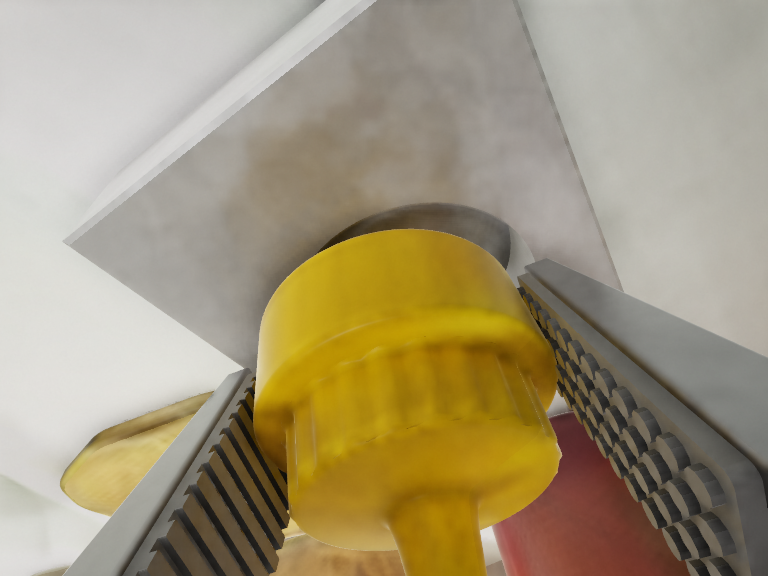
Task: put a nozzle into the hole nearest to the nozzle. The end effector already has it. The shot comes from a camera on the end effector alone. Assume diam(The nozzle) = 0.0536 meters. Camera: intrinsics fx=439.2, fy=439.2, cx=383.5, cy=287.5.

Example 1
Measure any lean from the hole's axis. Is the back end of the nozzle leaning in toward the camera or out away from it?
away

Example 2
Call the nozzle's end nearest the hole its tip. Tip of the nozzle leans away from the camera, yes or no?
No

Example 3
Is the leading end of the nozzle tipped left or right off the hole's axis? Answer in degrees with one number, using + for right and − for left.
-1.0

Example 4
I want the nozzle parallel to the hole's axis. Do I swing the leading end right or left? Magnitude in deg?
Right, 1.0°
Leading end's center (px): (391, 335)
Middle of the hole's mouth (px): (417, 314)
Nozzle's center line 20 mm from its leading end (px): (411, 418)
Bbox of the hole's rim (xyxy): [291, 203, 537, 393]
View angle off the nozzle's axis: 48.0°
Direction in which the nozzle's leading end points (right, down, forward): [-0.16, -0.65, 0.75]
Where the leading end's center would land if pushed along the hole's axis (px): (388, 319)
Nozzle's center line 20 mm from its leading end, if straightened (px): (408, 415)
